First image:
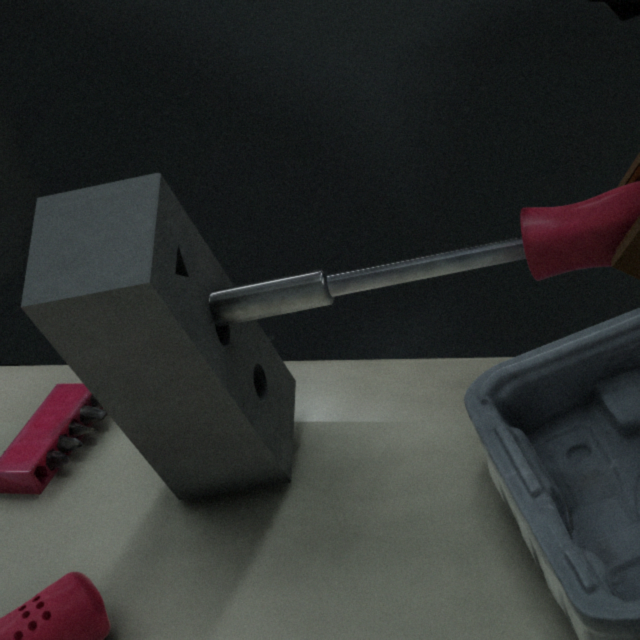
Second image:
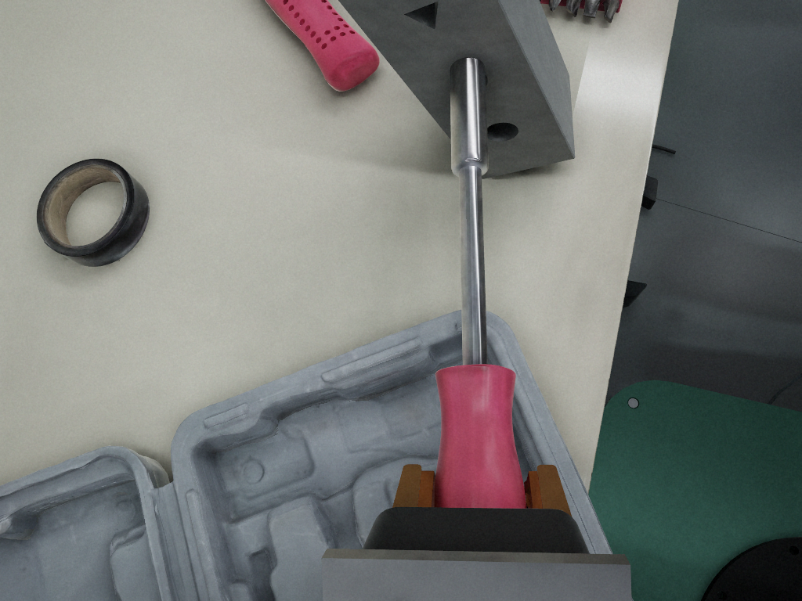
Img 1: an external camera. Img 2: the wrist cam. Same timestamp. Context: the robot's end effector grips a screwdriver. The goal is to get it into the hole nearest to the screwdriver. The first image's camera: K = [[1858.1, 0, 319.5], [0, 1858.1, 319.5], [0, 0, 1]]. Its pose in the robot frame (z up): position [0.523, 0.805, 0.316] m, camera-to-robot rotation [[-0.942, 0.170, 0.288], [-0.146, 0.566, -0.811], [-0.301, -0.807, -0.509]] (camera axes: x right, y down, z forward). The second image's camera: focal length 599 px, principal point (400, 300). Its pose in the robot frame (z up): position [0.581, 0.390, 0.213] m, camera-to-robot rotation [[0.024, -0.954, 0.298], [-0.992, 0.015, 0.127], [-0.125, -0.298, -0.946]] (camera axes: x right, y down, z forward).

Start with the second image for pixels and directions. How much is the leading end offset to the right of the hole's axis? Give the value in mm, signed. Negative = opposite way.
-0.4
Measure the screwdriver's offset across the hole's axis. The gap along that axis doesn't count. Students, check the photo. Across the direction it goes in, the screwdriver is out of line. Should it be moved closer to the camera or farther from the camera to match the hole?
Farther
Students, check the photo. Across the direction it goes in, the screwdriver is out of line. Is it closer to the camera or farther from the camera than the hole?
Closer
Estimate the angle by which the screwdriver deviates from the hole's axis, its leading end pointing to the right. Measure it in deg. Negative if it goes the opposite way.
-1
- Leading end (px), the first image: (215, 308)
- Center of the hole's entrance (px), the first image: (222, 326)
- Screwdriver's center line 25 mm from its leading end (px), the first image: (300, 291)
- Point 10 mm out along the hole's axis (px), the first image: (256, 320)
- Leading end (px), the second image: (467, 68)
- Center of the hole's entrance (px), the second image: (468, 81)
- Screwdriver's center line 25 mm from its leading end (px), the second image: (469, 143)
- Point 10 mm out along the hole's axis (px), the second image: (469, 110)
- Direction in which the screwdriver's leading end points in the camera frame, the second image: [0.01, -0.95, 0.30]
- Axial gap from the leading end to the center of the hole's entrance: 0.2 mm
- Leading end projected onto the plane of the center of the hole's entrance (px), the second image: (467, 67)
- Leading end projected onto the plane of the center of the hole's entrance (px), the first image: (214, 308)
